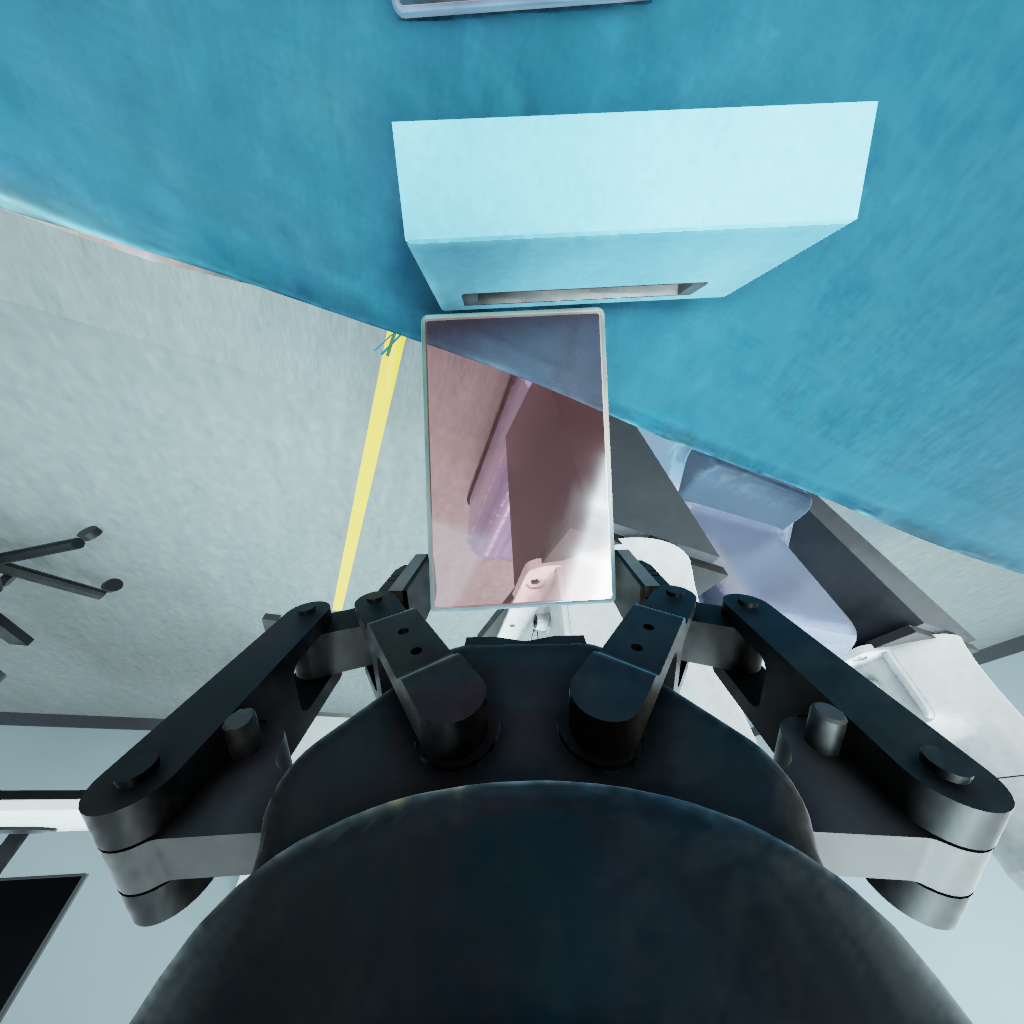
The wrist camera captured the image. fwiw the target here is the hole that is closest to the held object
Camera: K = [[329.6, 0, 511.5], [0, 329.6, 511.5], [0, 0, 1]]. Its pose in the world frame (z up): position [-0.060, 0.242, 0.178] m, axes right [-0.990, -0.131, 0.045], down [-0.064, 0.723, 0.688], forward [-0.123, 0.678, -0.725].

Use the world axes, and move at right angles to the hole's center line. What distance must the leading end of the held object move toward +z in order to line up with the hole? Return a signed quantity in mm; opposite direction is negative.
9.3
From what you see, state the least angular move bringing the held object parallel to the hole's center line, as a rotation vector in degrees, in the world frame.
[-11, -2, 1]
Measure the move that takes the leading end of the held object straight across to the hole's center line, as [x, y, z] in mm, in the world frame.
[-26.0, -9.5, 9.3]
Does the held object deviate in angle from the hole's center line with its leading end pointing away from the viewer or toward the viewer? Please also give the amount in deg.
11.3° away
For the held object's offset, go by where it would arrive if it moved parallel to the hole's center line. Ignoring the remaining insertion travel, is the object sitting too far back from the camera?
Yes.
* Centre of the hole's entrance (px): [582, 294]
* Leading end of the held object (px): [511, 313]
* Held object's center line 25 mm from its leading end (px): [513, 374]
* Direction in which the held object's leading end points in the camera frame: [-0.04, -1.00, -0.06]
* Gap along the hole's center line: 2.0 mm
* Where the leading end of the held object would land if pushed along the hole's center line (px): [511, 307]
